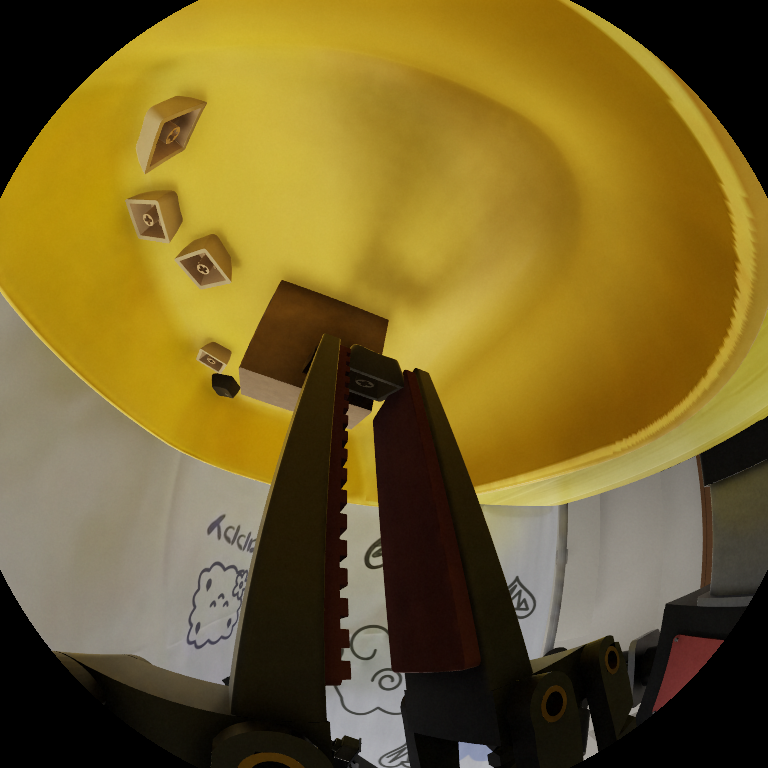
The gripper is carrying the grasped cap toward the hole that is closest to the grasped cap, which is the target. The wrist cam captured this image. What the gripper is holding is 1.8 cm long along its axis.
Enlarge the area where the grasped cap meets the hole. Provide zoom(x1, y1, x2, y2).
zoom(290, 300, 450, 460)
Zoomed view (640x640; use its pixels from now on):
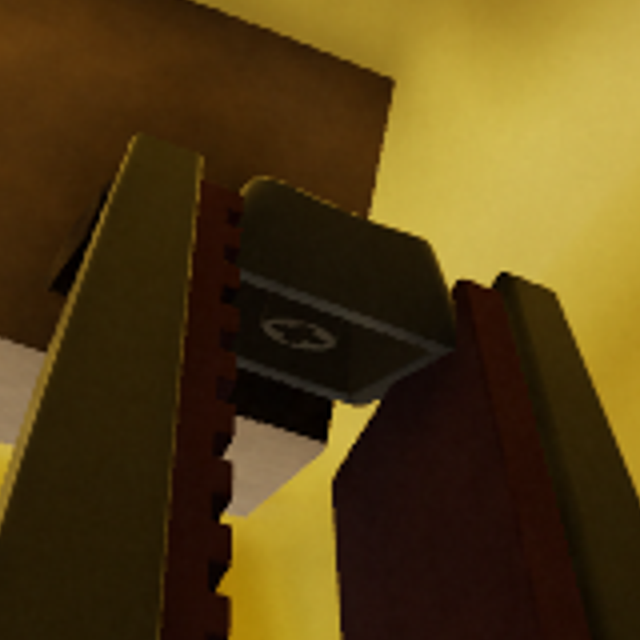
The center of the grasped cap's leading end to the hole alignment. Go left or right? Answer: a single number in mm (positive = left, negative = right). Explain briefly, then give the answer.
Leading end at (270, 315), hole at (177, 266)
Gap along the axis ≈ 3.8 mm
Pushed straight in, it lands at (255, 334)
Its miss has a component of 82.6 px right
Scale that way ≈ 12.07 px/mm
Offset = 82.6 / 12.07 = 6.8 mm
Answer: 6.8
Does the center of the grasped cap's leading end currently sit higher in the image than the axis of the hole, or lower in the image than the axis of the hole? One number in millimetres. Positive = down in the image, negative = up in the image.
4.8
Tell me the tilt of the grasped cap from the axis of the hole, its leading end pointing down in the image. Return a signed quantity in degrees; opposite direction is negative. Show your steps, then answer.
Leading end at (270, 315)
10 mm back along its center line: (315, 282)
If it were straight, that would be at (315, 258)
The difference has a component of 22.2 px down in the image
At about 12.56 px/mm, that's 22.2 / 12.56 = 1.8 mm
Its back end leans asin(1.8 / 10) = 10° that way, so its leading end points up in the image
Answer: -10
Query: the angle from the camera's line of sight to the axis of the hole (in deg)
30
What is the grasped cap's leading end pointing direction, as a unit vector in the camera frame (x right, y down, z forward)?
[-0.40, 0.22, 0.89]
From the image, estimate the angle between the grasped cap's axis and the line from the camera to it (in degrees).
23
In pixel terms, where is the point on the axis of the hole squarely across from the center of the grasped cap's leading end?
(189, 245)
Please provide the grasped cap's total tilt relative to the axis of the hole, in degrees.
10
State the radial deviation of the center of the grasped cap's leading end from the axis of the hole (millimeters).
8.4
